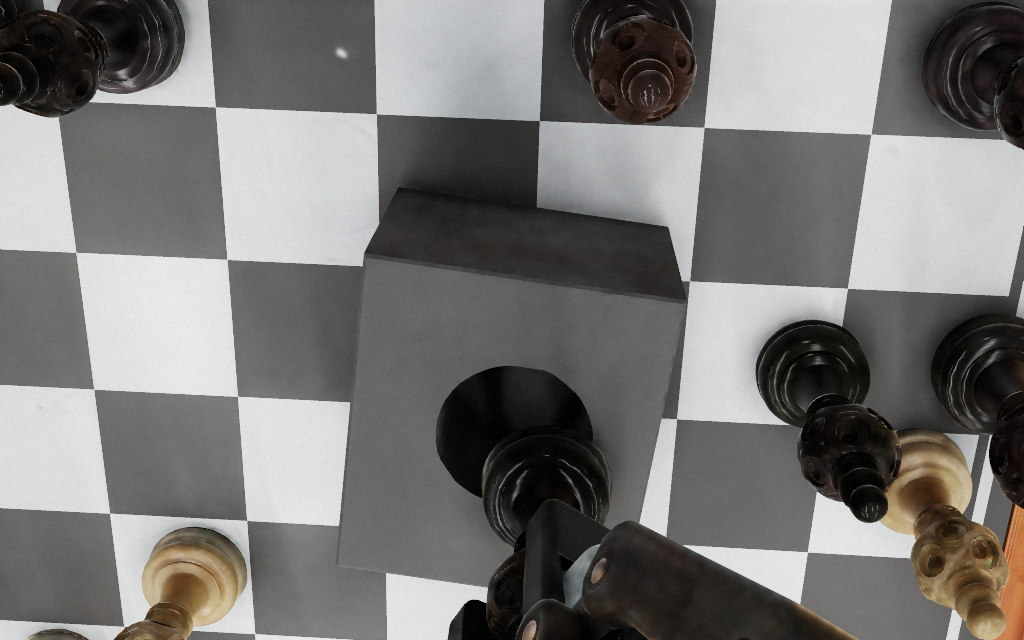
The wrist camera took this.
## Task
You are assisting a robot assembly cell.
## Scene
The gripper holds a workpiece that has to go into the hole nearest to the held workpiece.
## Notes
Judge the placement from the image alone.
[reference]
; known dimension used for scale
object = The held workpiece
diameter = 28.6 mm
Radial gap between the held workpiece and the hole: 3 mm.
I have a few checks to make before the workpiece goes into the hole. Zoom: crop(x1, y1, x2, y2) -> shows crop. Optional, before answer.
crop(360, 270, 730, 640)
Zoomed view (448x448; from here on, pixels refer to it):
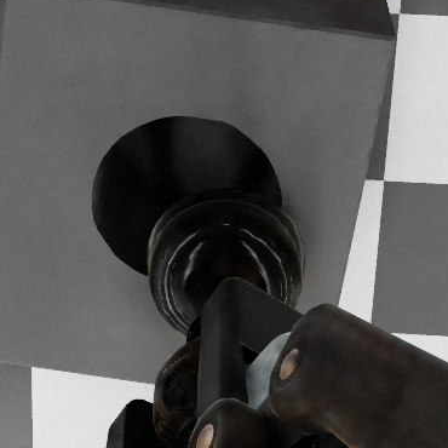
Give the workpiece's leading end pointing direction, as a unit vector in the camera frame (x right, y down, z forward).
[0.06, -0.38, 0.92]
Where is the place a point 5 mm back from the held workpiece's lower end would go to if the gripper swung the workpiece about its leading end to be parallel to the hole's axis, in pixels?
[226, 270]
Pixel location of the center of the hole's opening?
[187, 203]
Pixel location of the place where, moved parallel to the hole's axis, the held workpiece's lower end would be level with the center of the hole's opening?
[227, 245]
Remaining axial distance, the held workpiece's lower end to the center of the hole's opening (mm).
3.7 mm
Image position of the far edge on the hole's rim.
[182, 286]
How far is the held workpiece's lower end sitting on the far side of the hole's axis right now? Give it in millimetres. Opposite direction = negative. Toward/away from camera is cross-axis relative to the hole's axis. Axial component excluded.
8.3
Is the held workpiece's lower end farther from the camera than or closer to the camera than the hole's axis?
farther
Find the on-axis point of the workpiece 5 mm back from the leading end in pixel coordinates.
[225, 270]
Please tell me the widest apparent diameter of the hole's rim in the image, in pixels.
191
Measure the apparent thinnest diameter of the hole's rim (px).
167
